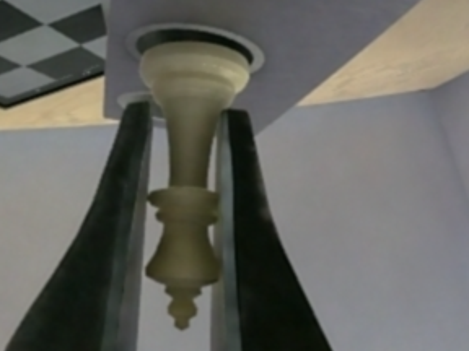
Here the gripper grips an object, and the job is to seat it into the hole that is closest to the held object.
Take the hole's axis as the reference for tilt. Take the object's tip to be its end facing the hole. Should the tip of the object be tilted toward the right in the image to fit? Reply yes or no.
yes
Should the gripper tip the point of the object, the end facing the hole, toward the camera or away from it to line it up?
Toward the camera
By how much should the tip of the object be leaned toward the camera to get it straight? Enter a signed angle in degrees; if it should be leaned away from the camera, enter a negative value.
2°
